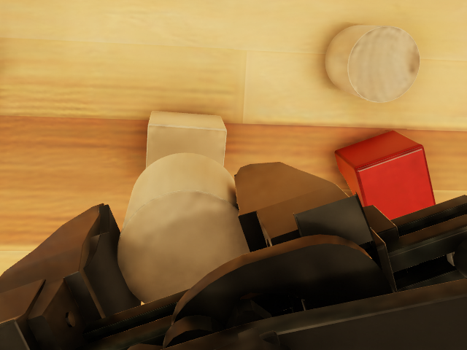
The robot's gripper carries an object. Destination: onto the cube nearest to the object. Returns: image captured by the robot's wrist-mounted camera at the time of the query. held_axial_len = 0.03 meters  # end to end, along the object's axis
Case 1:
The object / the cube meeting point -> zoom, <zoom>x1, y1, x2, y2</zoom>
<zoom>60, 80, 300, 320</zoom>
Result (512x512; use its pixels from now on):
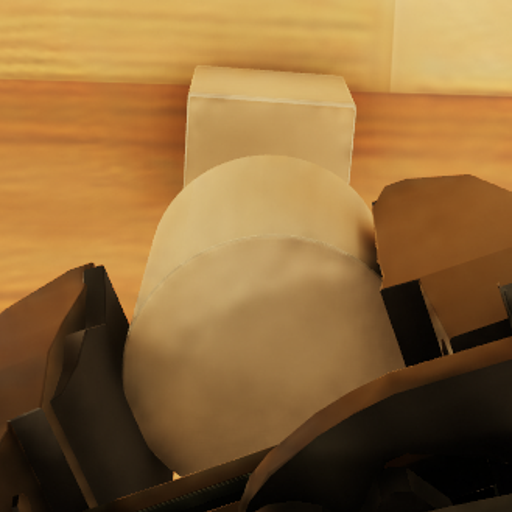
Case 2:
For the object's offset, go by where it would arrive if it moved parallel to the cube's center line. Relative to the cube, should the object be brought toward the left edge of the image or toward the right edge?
It should be brought toward the right edge.
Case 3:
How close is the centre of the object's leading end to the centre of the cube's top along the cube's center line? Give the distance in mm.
60.7 mm
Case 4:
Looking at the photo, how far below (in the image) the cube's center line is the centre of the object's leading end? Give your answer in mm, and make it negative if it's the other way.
-5.8
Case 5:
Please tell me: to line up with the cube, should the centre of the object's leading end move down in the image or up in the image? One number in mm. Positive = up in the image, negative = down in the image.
-5.8
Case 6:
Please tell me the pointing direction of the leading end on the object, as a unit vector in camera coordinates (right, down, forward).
[-0.10, -0.30, 0.95]
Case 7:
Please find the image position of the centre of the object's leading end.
[268, 266]
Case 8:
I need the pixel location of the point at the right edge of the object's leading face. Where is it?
[384, 262]
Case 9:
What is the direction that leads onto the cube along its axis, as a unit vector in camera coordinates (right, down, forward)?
[-0.11, -0.29, 0.95]
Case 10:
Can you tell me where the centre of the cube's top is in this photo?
[267, 179]
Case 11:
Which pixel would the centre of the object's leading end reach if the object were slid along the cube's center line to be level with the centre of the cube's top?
[262, 148]
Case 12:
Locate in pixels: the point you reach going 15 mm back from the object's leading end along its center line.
[270, 314]
